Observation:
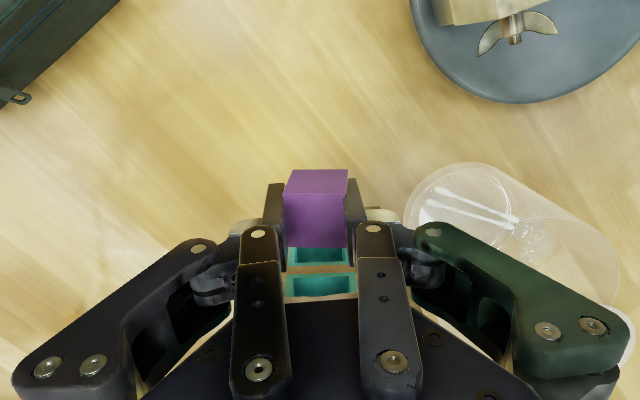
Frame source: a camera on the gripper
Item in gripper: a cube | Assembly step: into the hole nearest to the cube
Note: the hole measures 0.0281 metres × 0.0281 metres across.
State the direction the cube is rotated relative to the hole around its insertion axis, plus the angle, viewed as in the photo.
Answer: clockwise, 8°
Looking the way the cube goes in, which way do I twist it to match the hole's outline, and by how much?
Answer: Counterclockwise, 8°
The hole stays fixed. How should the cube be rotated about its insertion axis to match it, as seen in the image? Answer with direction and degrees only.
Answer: counterclockwise 8 degrees
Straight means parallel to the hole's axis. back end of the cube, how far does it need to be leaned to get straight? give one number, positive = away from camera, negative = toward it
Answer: +4°
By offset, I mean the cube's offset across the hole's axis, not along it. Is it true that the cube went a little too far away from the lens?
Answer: Yes
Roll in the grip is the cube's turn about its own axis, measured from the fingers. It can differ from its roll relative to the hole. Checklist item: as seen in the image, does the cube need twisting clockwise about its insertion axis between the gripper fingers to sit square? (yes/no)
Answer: No
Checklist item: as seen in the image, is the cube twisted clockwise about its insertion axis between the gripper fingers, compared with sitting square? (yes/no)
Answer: Yes
